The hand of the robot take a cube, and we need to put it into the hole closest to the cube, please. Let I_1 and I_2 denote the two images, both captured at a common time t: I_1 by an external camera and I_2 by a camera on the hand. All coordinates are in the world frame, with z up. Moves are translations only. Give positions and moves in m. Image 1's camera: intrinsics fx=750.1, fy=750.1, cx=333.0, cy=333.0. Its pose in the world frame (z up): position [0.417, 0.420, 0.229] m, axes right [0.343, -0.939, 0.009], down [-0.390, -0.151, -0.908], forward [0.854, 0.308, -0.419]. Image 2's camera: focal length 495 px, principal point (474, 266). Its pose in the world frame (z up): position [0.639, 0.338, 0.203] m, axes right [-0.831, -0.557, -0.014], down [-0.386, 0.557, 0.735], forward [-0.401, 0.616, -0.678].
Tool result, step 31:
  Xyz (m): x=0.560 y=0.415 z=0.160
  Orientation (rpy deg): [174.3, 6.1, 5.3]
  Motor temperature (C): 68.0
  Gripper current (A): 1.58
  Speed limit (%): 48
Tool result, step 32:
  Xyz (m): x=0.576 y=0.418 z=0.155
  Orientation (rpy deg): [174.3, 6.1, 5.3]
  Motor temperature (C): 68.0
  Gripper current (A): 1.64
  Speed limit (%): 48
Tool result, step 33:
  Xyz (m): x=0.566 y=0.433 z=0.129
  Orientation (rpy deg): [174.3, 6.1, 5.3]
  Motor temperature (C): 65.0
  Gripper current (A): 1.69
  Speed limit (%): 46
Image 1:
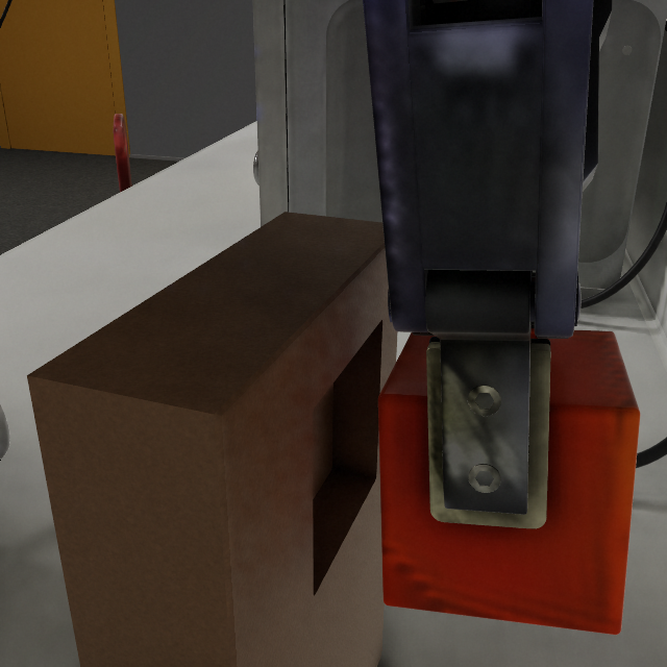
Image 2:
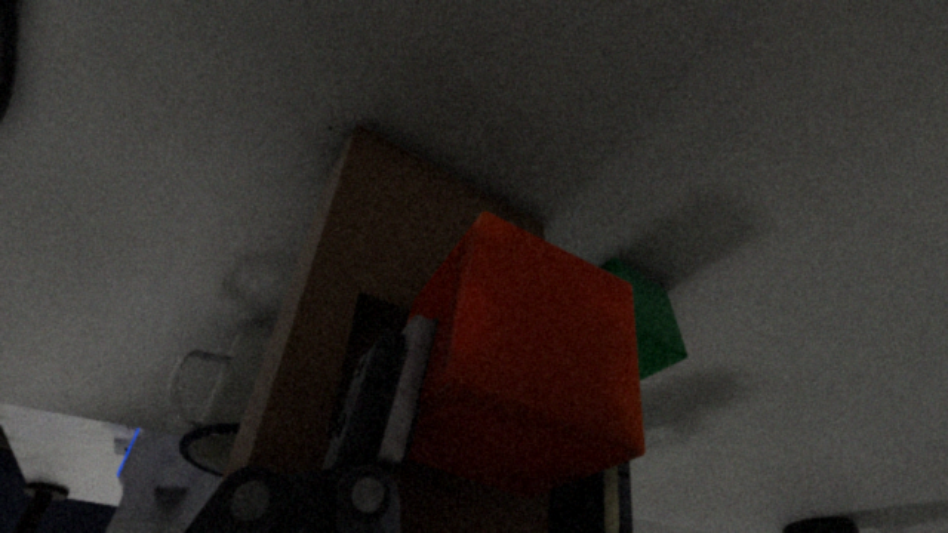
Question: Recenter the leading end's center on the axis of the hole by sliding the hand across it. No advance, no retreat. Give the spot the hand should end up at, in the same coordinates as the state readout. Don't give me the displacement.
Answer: x=0.575 y=0.433 z=0.121
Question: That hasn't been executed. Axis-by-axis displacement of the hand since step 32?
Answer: x=-0.010 y=0.015 z=-0.026
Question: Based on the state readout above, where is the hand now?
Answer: x=0.566 y=0.433 z=0.129
